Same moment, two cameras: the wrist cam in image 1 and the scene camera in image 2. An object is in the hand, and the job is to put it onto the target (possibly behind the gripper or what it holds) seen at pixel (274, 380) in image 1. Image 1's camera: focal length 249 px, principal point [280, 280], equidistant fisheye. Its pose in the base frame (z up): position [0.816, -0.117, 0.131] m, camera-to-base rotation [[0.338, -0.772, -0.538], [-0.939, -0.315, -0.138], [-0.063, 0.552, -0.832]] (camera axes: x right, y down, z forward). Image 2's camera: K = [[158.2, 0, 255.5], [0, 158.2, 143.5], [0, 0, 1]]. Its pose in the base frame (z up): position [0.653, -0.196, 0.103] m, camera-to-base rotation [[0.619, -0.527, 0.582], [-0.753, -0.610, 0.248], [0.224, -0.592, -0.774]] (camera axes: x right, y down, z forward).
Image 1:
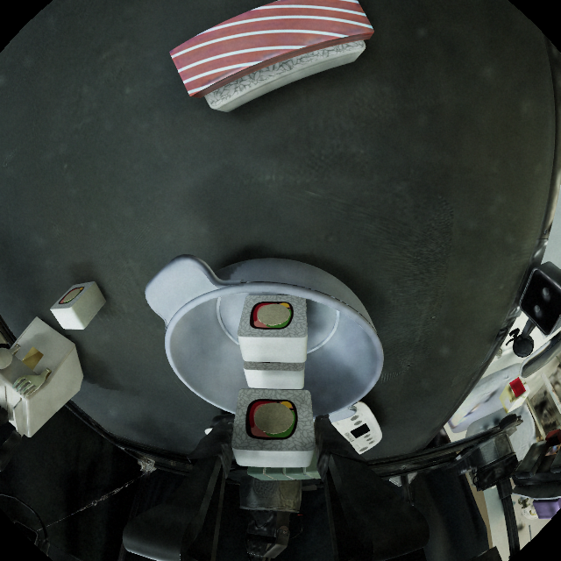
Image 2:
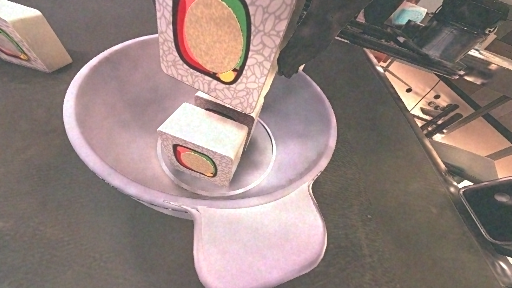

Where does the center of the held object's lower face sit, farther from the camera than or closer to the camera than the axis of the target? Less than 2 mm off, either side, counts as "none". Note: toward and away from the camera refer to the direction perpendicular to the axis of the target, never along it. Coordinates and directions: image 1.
Closer
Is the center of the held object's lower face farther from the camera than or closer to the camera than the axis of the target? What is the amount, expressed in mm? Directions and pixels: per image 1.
16 mm closer
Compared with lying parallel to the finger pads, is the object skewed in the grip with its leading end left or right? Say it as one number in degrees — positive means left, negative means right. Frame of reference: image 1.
-1
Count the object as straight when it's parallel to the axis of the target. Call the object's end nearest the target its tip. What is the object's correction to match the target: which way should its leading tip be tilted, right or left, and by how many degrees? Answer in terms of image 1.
Right, 3 degrees
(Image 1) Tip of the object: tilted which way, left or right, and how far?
3° to the left
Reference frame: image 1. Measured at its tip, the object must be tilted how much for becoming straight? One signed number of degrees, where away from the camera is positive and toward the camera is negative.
-8°
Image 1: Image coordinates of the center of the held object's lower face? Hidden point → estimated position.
[274, 368]
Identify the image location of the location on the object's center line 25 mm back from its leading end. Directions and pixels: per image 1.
[273, 403]
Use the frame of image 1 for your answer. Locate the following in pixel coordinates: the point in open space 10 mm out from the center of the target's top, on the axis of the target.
[273, 393]
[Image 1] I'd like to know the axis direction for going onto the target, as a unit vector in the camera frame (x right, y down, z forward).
[0.06, -0.55, 0.83]
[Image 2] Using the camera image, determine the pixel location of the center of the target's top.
[206, 127]
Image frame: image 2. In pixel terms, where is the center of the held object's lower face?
[222, 106]
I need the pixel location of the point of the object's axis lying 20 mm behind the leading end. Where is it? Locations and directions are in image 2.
[230, 69]
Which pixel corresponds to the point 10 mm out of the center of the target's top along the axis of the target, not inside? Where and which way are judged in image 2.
[206, 111]
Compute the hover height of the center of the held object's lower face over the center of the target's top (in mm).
2
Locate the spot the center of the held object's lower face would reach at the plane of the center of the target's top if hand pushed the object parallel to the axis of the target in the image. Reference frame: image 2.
[222, 109]
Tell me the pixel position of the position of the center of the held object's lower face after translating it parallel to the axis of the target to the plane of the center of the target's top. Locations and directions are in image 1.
[274, 365]
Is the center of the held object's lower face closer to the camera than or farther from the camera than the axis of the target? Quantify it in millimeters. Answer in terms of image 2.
14 mm farther
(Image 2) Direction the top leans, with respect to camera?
Away from the camera.
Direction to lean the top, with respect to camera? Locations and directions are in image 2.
Toward the camera.
